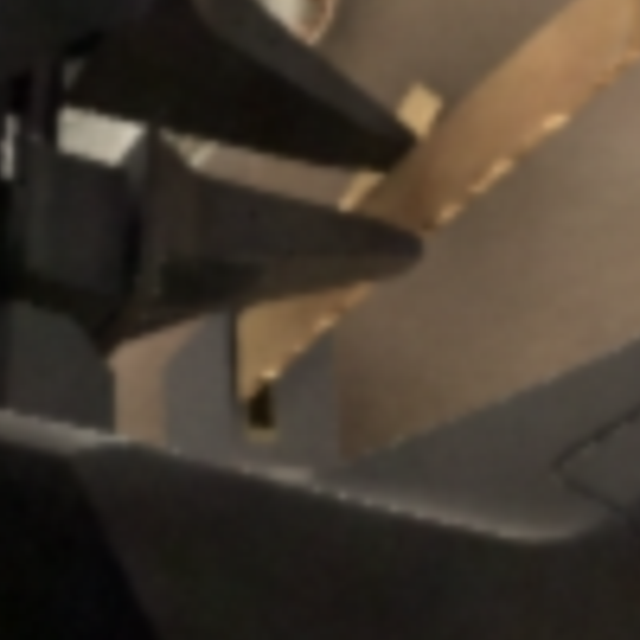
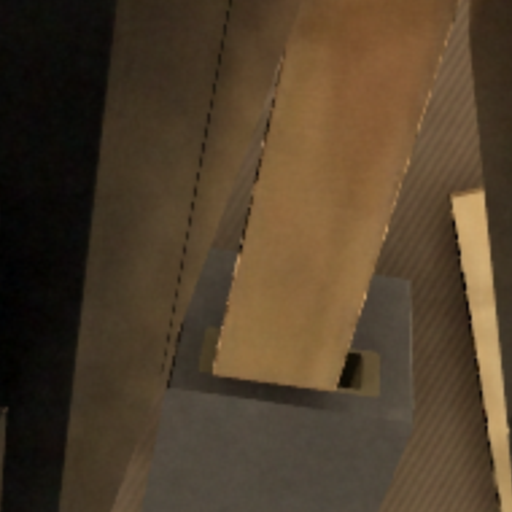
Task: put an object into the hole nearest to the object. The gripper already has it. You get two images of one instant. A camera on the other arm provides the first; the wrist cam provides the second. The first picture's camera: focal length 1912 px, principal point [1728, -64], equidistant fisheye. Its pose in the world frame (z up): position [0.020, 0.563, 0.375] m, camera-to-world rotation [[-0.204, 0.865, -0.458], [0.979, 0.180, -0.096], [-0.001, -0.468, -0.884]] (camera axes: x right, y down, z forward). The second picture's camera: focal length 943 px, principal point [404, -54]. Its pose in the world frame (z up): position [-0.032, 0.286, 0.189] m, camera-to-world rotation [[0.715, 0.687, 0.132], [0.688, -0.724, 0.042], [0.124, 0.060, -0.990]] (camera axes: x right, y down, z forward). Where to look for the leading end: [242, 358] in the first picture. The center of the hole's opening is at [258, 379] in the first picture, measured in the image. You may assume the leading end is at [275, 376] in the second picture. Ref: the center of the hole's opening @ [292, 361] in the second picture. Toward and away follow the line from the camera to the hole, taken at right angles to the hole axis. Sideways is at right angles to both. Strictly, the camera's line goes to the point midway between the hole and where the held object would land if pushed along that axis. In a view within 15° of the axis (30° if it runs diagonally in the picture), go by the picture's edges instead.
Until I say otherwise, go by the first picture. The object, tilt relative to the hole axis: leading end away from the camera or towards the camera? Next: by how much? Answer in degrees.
Towards, 1 deg
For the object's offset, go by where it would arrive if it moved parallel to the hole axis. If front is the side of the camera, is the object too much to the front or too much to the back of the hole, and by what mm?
Too much to the front, 1.7 mm.
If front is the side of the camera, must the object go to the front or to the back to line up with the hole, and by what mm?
To the back, 1.7 mm.
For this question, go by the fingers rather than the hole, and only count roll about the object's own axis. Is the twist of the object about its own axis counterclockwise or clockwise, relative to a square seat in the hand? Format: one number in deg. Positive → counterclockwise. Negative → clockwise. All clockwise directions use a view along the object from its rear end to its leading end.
1
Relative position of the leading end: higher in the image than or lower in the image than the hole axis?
Higher
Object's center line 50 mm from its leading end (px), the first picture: [331, 274]
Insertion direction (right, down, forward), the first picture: [-0.84, 0.48, 0.26]
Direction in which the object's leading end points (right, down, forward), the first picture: [-0.84, 0.48, 0.24]
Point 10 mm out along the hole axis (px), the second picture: [304, 320]
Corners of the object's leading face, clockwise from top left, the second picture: [214, 360], [336, 377], [335, 391], [212, 374]
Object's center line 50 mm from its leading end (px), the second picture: [342, 126]
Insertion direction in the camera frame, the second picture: [-0.25, 0.85, 0.47]
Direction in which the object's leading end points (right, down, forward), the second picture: [-0.24, 0.85, 0.46]
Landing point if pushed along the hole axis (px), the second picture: [271, 388]
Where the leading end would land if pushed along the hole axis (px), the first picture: [238, 363]
